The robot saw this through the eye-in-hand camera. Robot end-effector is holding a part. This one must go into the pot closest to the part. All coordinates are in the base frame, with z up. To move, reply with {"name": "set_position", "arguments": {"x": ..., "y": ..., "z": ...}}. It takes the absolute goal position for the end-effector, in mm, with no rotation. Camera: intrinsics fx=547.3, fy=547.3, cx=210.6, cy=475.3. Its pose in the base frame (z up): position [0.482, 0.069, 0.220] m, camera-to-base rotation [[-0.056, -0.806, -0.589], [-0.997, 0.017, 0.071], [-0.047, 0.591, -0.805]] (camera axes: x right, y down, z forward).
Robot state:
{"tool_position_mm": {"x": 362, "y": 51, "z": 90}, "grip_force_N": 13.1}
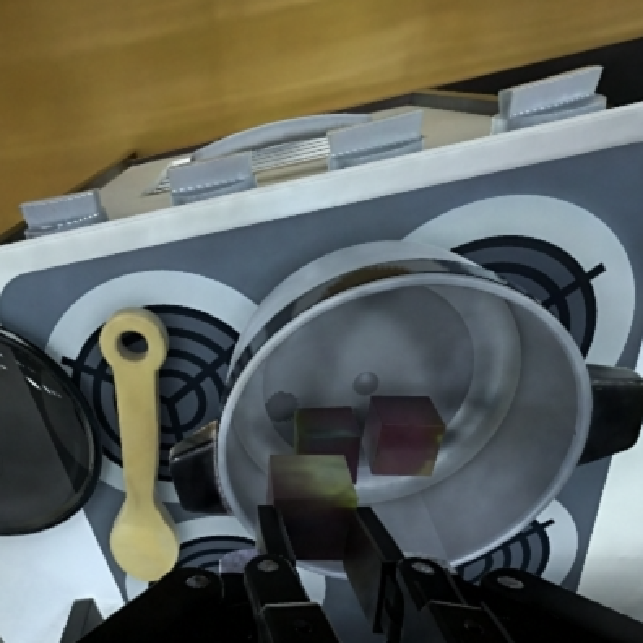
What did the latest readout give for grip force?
13.1 N
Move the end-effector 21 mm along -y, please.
{"name": "set_position", "arguments": {"x": 362, "y": 30, "z": 90}}
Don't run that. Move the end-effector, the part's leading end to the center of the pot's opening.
{"name": "set_position", "arguments": {"x": 368, "y": 19, "z": 84}}
